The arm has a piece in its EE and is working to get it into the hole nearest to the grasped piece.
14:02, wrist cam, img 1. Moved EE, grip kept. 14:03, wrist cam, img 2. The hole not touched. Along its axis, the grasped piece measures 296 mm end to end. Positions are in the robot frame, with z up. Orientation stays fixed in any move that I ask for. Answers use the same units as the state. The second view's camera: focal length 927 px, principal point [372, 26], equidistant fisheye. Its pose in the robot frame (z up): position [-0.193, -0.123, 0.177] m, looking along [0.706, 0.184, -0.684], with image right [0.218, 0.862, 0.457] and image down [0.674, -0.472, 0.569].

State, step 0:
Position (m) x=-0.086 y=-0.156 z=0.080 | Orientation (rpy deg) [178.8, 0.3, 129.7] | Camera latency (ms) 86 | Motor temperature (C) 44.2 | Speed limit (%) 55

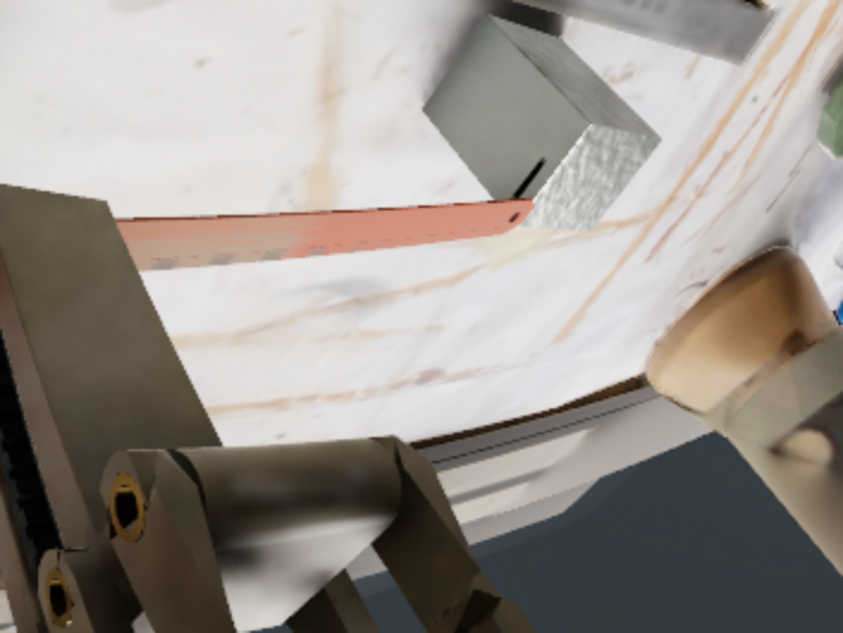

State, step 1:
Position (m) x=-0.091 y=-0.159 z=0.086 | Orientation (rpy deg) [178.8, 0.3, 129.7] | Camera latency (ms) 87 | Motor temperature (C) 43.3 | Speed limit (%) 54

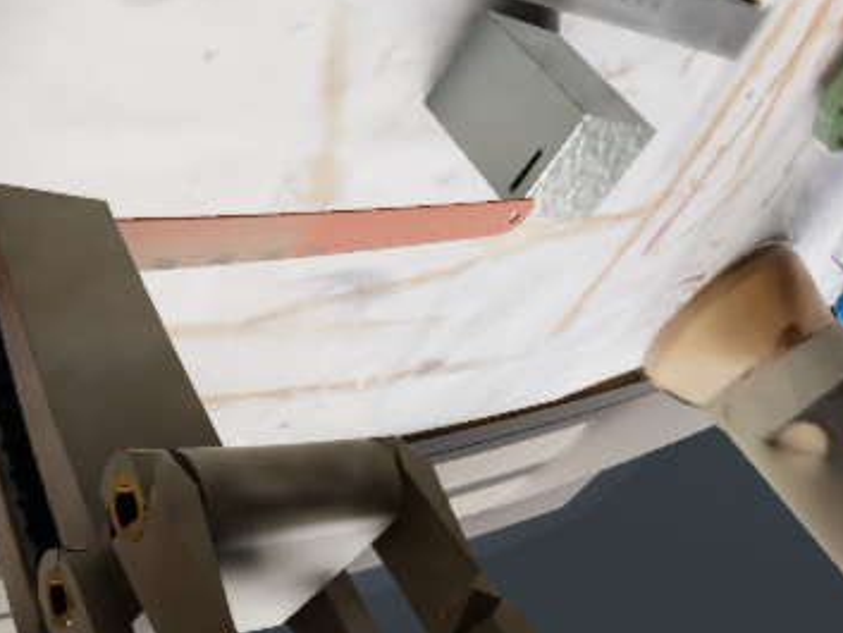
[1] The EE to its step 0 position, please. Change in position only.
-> x=0.005 y=0.003 z=-0.006
